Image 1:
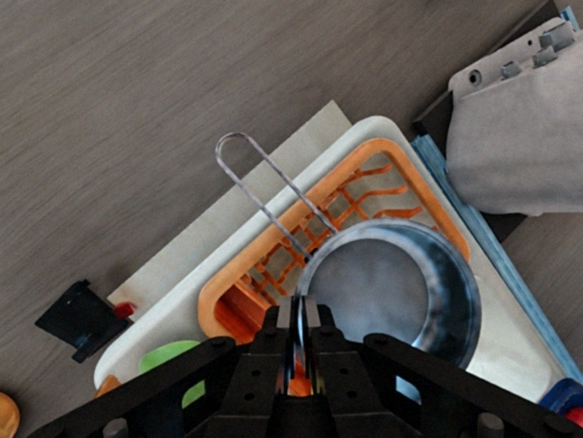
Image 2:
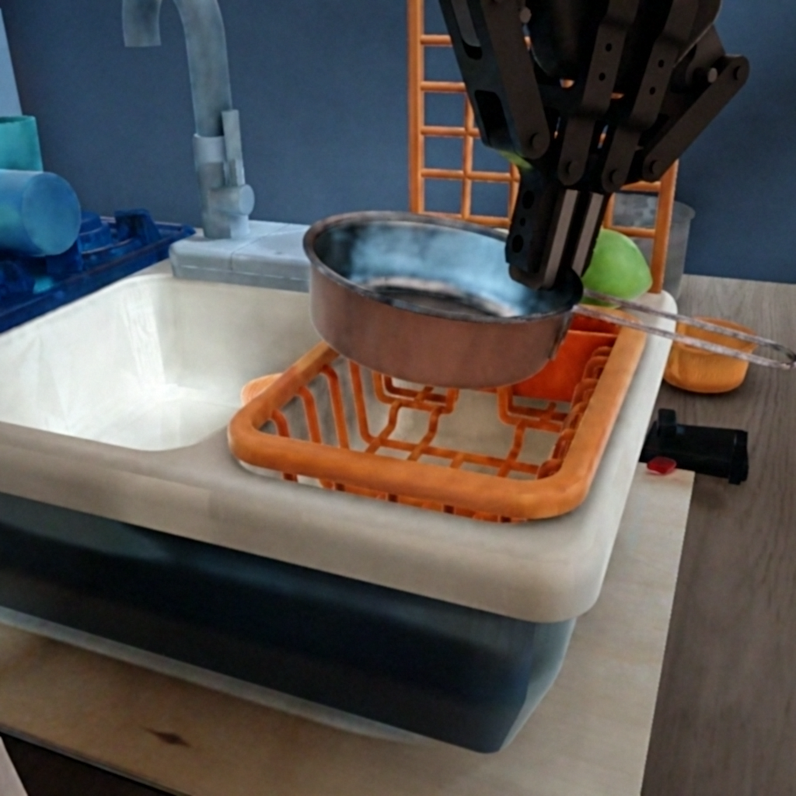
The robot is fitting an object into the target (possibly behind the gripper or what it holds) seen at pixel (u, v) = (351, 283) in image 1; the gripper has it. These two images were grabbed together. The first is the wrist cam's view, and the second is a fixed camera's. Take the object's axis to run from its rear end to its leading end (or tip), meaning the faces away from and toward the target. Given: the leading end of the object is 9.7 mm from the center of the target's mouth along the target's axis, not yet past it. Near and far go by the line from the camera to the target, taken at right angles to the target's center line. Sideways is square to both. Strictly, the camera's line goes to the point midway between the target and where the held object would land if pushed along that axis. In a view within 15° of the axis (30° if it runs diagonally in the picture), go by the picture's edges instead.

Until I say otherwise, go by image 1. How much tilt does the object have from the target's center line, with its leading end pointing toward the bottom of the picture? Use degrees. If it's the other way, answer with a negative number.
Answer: 1
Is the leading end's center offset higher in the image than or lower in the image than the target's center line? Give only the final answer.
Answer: lower
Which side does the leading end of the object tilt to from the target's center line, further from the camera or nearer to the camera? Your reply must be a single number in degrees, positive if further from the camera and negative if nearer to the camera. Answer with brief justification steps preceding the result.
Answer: Leading end at (368, 301)
20 mm back along its center line: (382, 311)
If it were straight, that would be at (386, 315)
The difference has a component of 6.0 px nearer to the camera
At about 1.62 px/mm, that's 6.0 / 1.62 = 3.7 mm
Its rear end leans asin(3.7 / 20) = 11° that way, so its leading end points further from the camera
Answer: 11
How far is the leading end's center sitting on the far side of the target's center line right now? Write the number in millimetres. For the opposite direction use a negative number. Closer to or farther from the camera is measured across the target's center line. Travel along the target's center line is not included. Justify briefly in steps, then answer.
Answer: Image 1: leading end at (368, 301), target at (351, 283)
Image 2: leading end at (428, 334), target at (456, 362)
Let g be the gap along the axis, d the offset away from image 1's camera, and s the offset downward in image 1
s ≈ 2.3 mm
In image 1 it looks 13.9 mm out along the axis: 0.51 g + 0.86 d - 0.01 s = 13.9
In image 2 it looks 10.3 mm out along the axis: 0.92 g + 0.05 d + 0.39 s = 10.3
Solving: g = 9.7 mm, d = 10.5 mm
Answer: 10.5
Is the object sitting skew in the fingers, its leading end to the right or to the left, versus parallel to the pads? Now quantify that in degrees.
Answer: left, 7°
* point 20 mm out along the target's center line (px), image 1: (366, 295)
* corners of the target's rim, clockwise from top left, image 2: (229, 426), (397, 289), (628, 314), (554, 486)
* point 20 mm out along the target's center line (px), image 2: (456, 311)
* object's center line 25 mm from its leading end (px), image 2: (441, 270)
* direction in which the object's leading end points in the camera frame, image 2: [-0.16, 0.86, 0.48]
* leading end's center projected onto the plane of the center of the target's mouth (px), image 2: (428, 358)
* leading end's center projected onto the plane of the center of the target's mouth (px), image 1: (361, 295)
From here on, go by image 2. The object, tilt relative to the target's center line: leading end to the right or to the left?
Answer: left
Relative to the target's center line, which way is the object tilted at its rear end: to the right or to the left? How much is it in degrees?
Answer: right, 10°
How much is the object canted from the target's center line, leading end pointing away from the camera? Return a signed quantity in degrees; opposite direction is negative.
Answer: 3
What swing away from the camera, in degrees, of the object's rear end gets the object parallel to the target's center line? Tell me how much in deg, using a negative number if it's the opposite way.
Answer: 3
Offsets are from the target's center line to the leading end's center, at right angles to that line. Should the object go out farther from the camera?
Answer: No
